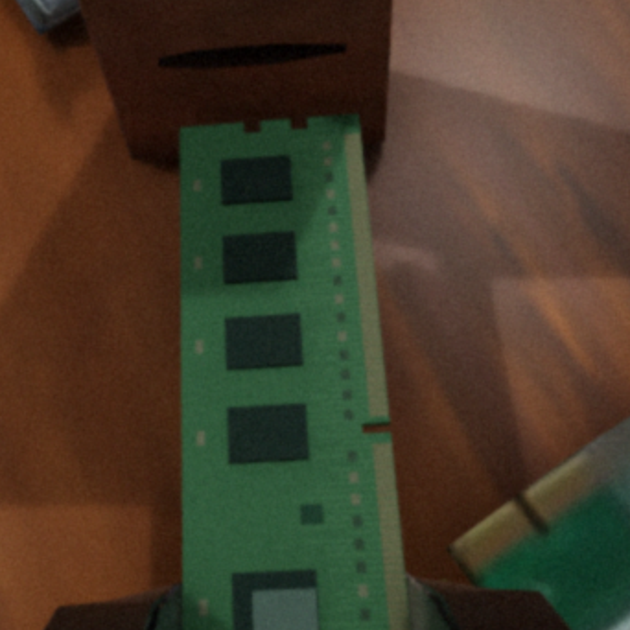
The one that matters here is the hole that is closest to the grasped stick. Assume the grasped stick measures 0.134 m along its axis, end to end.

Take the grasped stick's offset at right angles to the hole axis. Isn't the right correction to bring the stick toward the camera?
No
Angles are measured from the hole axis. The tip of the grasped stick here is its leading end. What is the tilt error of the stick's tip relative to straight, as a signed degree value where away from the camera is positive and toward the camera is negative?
+3°
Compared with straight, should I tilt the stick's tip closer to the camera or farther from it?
Closer to the camera.
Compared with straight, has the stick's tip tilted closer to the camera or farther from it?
Farther from the camera.
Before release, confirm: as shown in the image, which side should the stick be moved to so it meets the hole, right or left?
Left
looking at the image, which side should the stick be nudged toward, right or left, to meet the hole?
left
